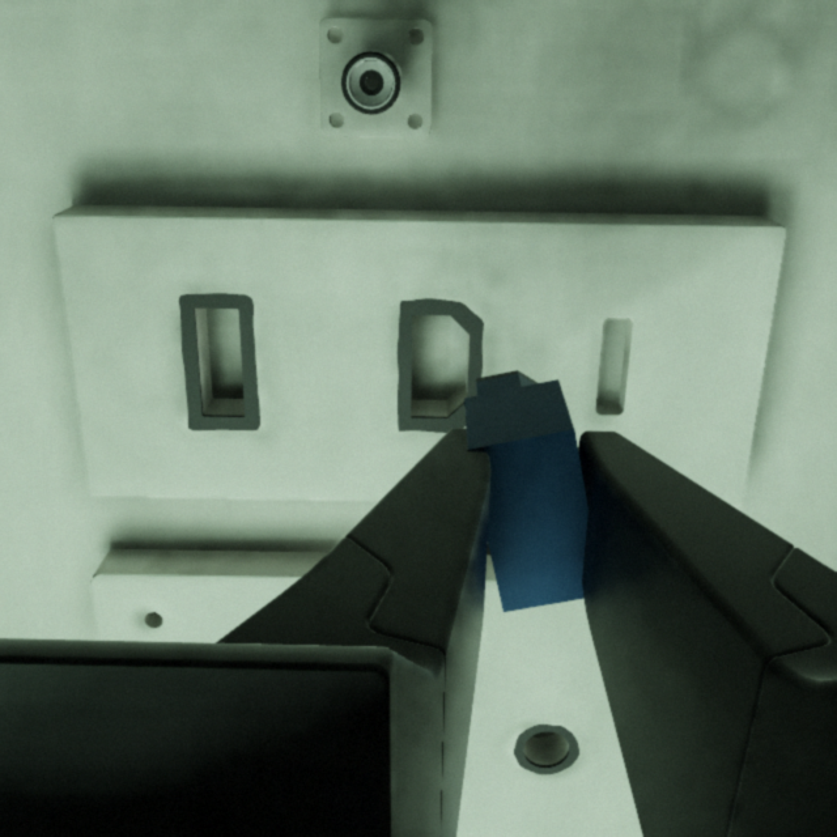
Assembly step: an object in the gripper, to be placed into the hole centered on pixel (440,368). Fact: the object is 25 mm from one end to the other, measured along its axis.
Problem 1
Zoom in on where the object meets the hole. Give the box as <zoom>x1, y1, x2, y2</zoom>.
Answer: <zoom>270, 200, 680, 610</zoom>
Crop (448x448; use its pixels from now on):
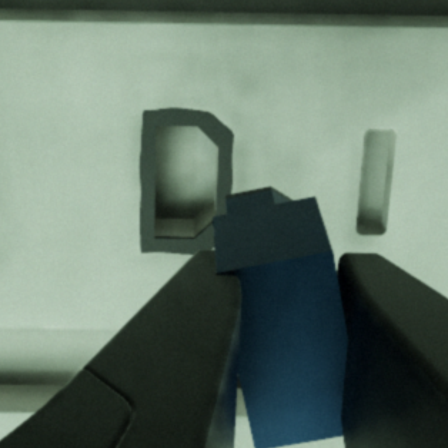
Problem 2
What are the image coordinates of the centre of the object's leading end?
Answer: (273, 253)
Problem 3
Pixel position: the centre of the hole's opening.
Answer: (186, 183)
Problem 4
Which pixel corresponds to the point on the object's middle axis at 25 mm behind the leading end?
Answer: (292, 353)
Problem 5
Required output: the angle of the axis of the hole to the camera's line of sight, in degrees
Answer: 19°
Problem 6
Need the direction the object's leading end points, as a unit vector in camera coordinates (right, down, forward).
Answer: [0.03, -0.39, 0.92]
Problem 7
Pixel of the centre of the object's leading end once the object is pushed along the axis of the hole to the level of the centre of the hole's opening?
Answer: (254, 171)
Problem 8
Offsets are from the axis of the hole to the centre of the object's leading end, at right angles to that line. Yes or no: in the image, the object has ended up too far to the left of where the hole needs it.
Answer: No
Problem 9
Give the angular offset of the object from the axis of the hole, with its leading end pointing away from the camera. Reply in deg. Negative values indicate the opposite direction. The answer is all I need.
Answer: 0
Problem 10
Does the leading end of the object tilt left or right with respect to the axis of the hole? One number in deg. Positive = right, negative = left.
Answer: 1
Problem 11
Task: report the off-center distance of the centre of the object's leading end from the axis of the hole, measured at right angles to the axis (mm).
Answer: 10.5 mm
